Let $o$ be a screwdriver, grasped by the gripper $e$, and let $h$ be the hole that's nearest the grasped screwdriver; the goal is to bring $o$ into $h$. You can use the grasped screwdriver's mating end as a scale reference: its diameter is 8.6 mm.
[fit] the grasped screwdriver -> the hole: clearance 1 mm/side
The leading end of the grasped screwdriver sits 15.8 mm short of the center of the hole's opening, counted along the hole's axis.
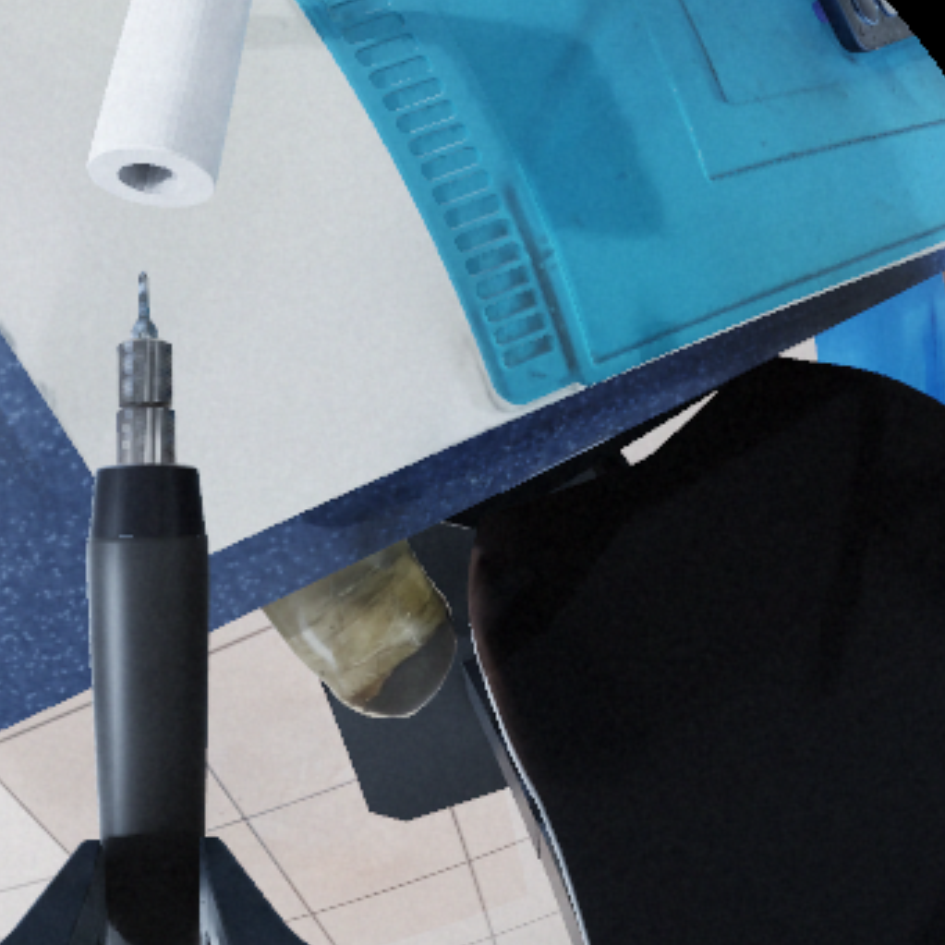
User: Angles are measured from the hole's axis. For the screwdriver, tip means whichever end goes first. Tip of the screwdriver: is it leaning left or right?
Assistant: Left.

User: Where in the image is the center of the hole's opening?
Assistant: [150, 179]

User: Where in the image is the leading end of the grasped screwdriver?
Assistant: [143, 270]

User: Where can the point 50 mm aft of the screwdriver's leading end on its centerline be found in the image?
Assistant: [149, 601]

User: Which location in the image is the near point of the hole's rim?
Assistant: [153, 164]

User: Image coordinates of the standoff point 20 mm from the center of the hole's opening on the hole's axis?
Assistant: [126, 293]

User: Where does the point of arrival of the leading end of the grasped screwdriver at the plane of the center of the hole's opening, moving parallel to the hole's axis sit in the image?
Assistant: [161, 182]
